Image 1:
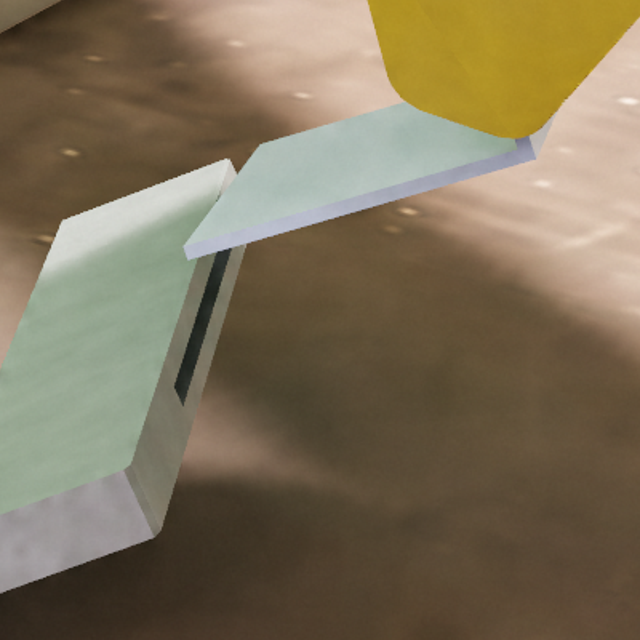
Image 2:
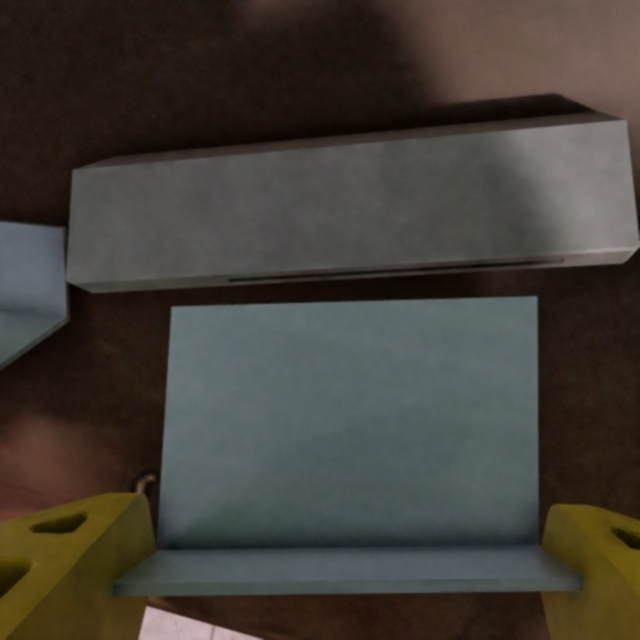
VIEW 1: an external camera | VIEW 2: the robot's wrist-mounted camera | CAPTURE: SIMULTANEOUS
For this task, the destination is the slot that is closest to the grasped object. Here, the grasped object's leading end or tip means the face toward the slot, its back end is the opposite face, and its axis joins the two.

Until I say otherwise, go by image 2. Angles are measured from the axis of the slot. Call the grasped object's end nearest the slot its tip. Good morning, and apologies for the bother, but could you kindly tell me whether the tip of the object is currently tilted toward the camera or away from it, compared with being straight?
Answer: Toward

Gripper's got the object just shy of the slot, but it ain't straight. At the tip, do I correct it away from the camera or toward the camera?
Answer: Away

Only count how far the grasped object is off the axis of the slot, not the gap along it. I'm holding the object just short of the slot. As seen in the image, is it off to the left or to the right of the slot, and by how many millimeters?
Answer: To the left, 5.9 mm

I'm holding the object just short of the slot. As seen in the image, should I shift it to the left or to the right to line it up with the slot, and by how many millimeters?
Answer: To the right, 5.9 mm

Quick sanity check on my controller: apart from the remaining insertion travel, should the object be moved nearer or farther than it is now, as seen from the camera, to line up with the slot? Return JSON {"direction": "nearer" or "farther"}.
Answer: {"direction": "farther"}

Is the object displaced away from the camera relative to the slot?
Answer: No
